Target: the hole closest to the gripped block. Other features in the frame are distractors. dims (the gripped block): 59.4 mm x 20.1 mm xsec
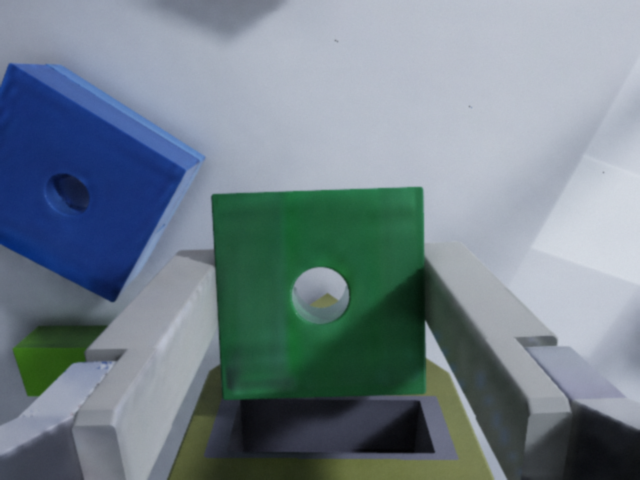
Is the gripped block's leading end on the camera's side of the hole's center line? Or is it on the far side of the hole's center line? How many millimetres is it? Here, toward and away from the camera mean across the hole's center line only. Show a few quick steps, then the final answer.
Leading end at [323, 383], hole at [330, 424]
Gap along the axis ≈ 12.2 mm
Pushed straight in, it lands at [323, 413]
Its miss has a component of 10.4 px away from the camera
Scale that way ≈ 2.37 px/mm
Offset = 10.4 / 2.37 = 4.4 mm
=> 4.4 mm to the far side
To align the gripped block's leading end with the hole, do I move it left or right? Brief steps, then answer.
Leading end at [323, 383], hole at [330, 424]
Gap along the axis ≈ 12.2 mm
Pushed straight in, it lands at [323, 413]
Its miss has a component of 6.7 px left
Scale that way ≈ 3.13 px/mm
Offset = 6.7 / 3.13 = 2.1 mm
=> Right
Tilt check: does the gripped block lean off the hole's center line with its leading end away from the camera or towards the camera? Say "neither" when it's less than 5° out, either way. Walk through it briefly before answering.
If it were straight, the gripped block would be seen about 50° from end-on
It's seen about 66° from end-on
Its rear end leans 66 - 50 = 16° away from the camera, so its leading end points towards the camera
=> Towards
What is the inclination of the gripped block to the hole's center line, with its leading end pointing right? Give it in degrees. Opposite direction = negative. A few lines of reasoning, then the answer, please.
Leading end at [323, 383]
50 mm back along its center line: [318, 223]
If it were straight, that would be at [325, 233]
The difference has a component of 8.1 px left
At about 3.48 px/mm, that's 8.1 / 3.48 = 2.3 mm
Its rear end leans asin(2.3 / 50) = 3° that way, so its leading end points right
=> 3
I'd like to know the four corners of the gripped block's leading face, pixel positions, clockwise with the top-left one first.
[236, 373], [412, 367], [426, 394], [221, 400]
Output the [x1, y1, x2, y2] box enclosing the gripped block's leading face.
[221, 367, 426, 400]
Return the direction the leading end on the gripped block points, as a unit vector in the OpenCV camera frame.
[0.03, 1.00, 0.08]
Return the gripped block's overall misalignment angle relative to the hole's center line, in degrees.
17
